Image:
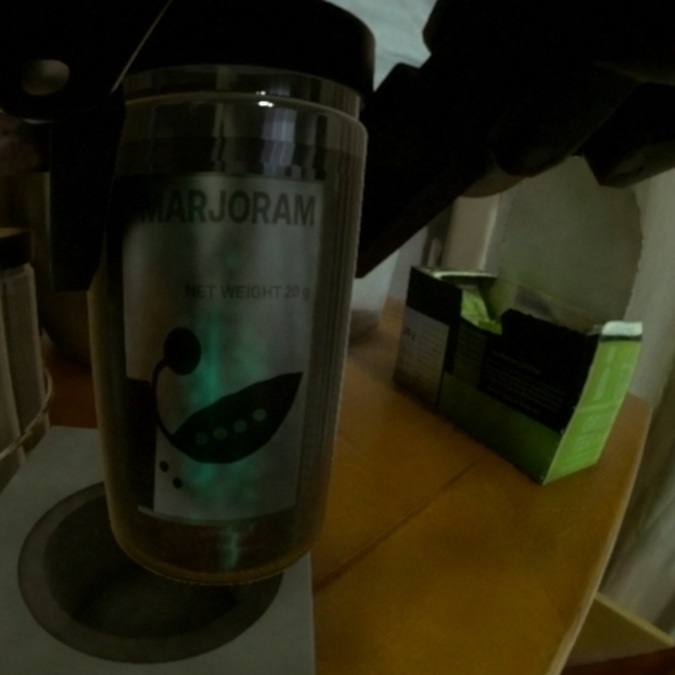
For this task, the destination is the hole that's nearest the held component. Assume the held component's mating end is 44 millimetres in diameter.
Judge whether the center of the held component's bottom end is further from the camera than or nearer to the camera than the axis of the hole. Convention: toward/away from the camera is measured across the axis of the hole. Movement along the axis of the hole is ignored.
further
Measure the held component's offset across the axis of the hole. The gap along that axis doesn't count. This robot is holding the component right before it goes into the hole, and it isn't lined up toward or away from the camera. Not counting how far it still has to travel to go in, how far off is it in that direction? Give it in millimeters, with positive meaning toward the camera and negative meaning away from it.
-0.7 mm
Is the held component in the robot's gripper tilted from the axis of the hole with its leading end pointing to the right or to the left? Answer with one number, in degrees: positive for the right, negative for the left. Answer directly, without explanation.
1
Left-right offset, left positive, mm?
-14.7 mm
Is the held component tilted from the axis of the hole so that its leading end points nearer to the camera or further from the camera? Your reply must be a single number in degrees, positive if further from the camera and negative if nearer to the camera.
-4
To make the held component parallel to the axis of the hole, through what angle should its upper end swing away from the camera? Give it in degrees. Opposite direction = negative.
-4
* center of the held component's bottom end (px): (217, 517)
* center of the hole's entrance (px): (149, 550)
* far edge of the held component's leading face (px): (211, 465)
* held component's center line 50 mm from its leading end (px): (220, 267)
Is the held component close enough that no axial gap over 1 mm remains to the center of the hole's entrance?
no
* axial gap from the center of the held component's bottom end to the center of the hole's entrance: 8.4 mm
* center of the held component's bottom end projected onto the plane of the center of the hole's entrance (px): (216, 547)
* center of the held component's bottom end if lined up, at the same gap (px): (146, 520)
